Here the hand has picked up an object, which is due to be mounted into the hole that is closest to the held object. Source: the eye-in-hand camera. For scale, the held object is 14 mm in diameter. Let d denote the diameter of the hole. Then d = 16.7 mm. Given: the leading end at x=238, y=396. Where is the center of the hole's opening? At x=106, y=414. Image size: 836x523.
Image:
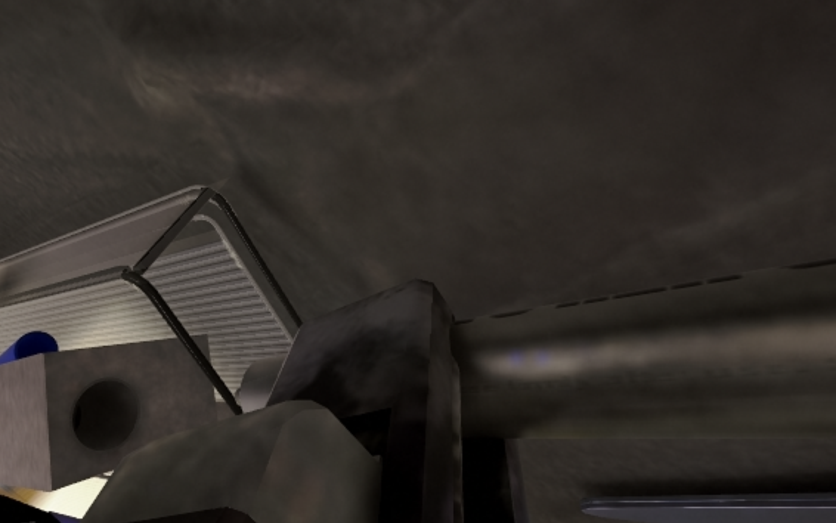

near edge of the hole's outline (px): x=72, y=417
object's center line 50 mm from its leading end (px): x=514, y=373
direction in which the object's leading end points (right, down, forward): [-0.73, 0.25, 0.63]
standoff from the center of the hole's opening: 50.0 mm
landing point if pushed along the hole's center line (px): x=104, y=408
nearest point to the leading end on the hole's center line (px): x=241, y=405
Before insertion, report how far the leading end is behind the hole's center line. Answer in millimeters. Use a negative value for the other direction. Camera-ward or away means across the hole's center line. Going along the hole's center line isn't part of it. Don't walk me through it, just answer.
-0.8
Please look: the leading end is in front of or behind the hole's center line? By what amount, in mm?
in front, 0.8 mm
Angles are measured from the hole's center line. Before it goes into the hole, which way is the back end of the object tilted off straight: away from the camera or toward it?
The back end is tilted 3° toward the camera.
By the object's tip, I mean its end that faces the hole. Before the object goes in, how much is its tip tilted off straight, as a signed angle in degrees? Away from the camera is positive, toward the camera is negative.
+3°
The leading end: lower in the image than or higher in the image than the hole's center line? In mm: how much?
higher, 1.6 mm
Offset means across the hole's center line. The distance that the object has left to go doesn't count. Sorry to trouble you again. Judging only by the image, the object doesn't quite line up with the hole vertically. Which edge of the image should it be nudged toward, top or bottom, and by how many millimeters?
Bottom, 1.6 mm
